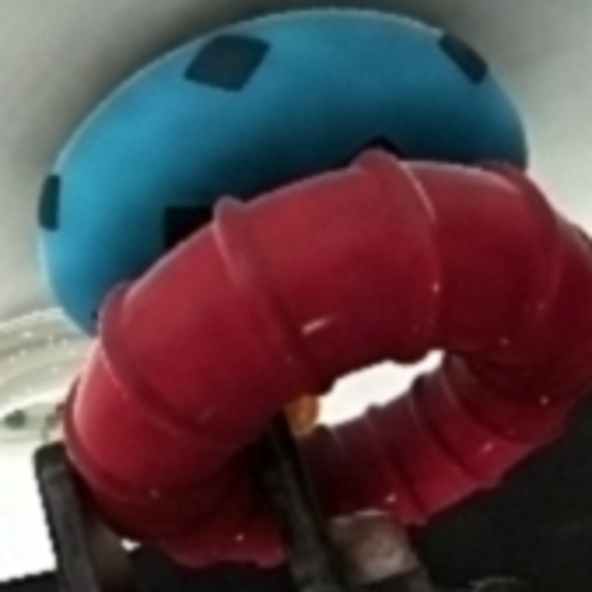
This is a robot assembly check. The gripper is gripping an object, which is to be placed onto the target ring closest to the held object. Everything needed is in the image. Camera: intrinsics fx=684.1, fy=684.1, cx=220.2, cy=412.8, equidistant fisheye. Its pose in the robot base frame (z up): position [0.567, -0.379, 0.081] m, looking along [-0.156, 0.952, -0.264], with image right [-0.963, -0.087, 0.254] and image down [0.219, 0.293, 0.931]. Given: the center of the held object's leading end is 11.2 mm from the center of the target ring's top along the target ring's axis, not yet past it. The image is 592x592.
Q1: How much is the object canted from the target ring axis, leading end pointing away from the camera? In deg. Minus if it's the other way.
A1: +15

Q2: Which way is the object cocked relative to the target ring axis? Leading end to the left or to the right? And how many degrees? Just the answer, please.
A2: Left, 4°

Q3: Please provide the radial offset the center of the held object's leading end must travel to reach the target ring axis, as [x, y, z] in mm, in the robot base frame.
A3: [-1.5, 0.4, 0.0]

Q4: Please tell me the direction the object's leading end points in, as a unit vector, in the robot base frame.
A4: [-0.03, 0.27, -0.96]

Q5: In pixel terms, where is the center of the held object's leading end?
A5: (326, 338)

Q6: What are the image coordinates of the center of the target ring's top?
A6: (315, 284)

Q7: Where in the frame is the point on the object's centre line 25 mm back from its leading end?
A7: (375, 456)

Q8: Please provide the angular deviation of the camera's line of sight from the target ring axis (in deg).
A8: 67°

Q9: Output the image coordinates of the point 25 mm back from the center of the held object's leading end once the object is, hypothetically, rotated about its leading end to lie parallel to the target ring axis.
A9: (369, 469)

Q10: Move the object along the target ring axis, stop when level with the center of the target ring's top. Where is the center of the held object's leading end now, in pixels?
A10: (308, 285)
